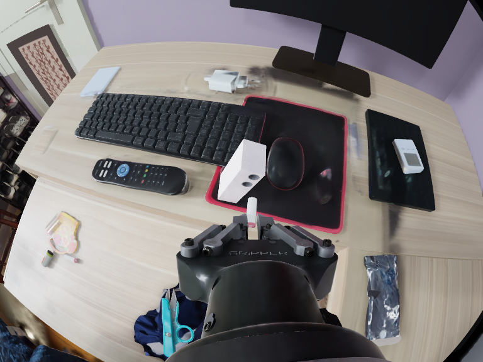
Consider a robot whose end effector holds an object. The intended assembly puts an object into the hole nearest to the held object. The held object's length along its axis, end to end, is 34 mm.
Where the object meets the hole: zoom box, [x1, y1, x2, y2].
[180, 150, 280, 250]
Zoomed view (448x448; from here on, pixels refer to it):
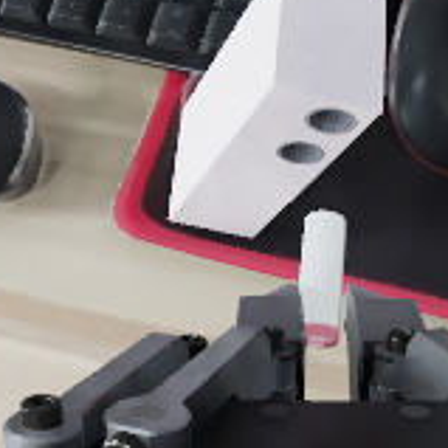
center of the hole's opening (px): (331, 121)
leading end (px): (325, 216)
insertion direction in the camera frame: [0.08, -0.89, 0.45]
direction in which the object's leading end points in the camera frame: [0.09, -0.83, 0.55]
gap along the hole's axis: 25.8 mm
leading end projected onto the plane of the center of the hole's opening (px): (331, 121)
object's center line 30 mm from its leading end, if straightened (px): (317, 336)
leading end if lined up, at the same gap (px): (325, 216)
